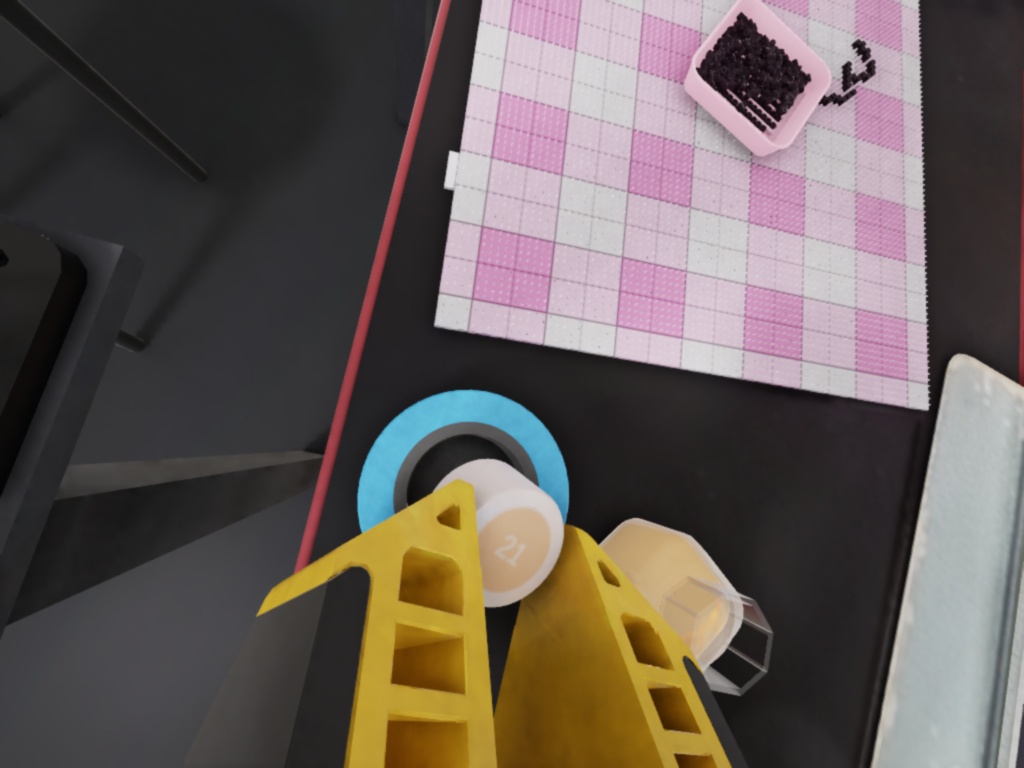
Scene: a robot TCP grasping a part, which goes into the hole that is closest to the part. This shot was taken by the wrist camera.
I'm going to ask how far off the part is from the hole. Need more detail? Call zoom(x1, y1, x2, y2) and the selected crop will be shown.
zoom(340, 380, 570, 610)
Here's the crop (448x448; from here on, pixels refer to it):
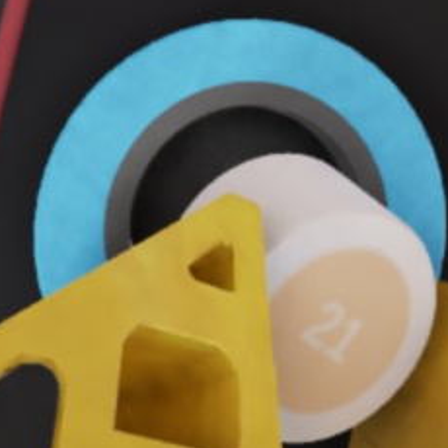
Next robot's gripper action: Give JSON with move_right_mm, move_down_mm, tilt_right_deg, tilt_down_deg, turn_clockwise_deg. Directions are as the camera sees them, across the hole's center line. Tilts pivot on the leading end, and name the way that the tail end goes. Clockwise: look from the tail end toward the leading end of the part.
{"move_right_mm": -0.8, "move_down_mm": -2.9, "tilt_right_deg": -16, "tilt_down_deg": -18, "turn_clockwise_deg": 0}
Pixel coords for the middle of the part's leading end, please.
(267, 256)
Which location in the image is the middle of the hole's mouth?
(251, 224)
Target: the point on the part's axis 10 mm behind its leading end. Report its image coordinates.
(301, 293)
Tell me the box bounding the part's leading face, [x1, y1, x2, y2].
[162, 152, 362, 356]
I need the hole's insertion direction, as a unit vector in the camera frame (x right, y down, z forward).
[-0.22, 0.13, 0.97]
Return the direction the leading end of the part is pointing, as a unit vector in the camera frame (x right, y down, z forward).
[-0.47, -0.20, 0.86]
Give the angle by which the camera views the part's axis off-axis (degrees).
36°
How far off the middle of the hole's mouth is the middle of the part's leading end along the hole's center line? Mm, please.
Can't tell exactly from nearly end-on: about 5 to 19 mm. A look from the side would help.
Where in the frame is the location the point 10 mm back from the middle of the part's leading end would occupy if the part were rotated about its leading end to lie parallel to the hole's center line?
(279, 268)
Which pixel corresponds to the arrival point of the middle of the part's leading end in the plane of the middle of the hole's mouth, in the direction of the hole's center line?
(256, 245)
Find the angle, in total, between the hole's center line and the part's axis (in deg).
25°
